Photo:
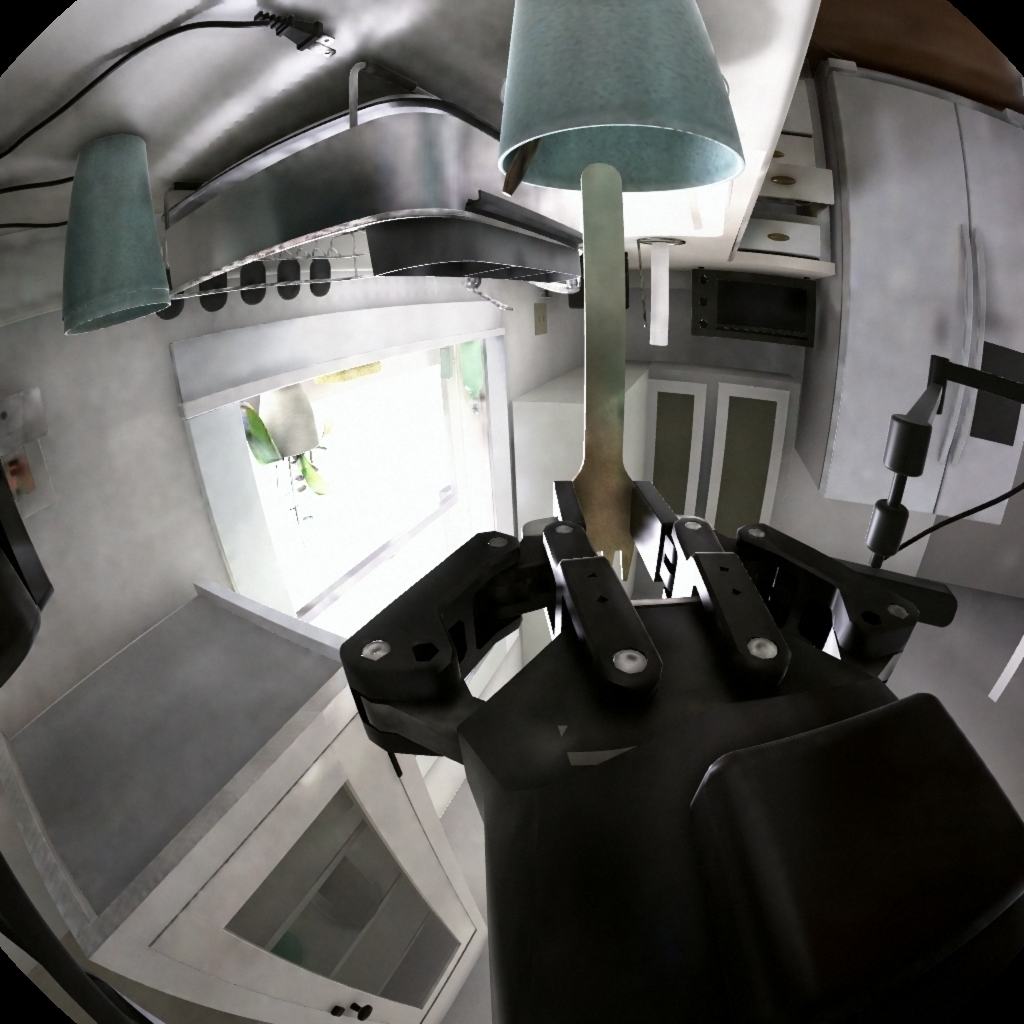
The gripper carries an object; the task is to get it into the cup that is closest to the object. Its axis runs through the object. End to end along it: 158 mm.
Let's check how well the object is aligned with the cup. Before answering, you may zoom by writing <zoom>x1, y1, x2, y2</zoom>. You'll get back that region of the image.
<zoom>350, 20, 810, 480</zoom>
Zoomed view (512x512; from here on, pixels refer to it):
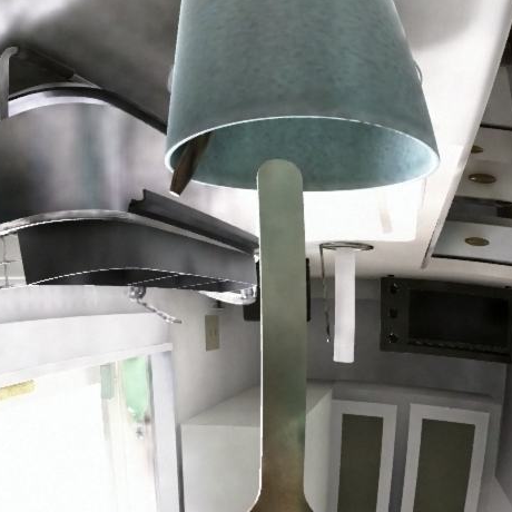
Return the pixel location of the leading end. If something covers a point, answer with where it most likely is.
[278, 160]
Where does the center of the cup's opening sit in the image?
[302, 162]
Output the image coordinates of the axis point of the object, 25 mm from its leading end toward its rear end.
[282, 232]
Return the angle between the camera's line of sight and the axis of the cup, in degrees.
73°
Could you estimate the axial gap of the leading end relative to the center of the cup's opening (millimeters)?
2.0 mm
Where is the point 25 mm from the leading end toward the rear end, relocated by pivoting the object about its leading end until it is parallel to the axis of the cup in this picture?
[282, 233]
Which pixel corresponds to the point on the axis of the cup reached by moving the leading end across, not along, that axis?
[303, 167]
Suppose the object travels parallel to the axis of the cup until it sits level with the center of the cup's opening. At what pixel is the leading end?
[278, 154]
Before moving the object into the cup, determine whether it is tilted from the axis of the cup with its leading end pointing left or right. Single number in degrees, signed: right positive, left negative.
0
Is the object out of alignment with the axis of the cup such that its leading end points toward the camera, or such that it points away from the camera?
Away
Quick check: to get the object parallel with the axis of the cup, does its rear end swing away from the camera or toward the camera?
Away
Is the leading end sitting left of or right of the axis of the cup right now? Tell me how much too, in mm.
Left, 7.6 mm
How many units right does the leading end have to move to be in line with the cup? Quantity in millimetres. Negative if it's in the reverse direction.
7.6
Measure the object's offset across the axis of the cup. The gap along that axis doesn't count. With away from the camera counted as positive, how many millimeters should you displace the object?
9.1 mm
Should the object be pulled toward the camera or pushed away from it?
pushed
